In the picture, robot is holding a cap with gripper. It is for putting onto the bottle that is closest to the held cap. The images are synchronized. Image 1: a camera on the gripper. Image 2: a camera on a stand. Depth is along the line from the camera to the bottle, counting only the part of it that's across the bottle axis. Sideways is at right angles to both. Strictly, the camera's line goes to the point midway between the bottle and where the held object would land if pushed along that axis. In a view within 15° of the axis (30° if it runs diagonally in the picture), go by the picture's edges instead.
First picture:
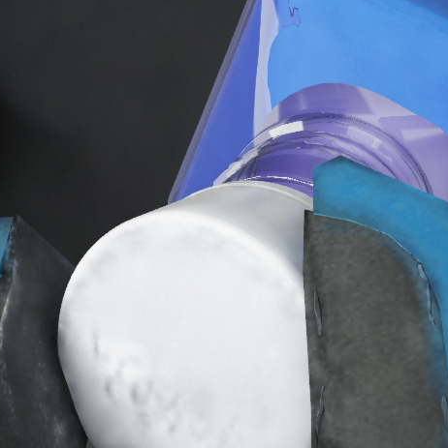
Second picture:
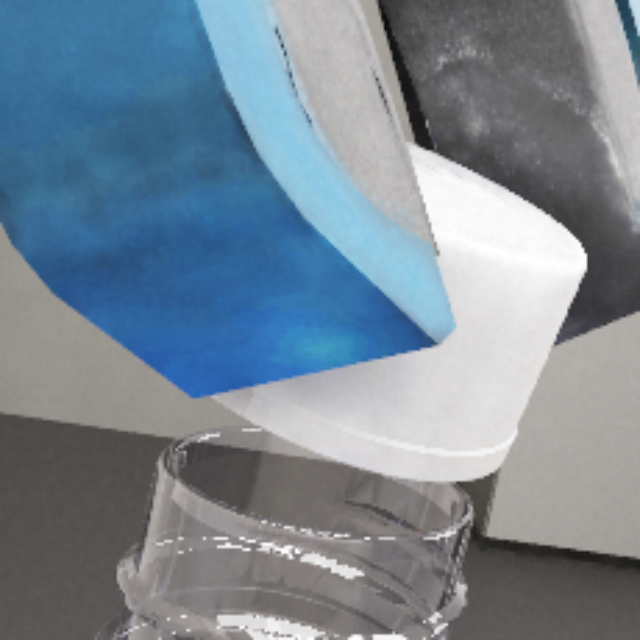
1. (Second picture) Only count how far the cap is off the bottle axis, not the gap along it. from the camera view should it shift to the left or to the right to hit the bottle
to the right
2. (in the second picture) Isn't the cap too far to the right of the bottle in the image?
No
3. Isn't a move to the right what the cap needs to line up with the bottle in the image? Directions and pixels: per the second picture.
Yes
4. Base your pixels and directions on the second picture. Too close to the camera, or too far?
Too far.
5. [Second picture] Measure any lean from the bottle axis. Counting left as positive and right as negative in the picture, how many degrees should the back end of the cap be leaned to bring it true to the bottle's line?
12.1°
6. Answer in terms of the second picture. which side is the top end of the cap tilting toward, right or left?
right
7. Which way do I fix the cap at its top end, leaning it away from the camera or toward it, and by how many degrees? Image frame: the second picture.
Away from the camera, 6.2°
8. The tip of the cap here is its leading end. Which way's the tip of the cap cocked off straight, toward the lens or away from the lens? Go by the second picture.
Away
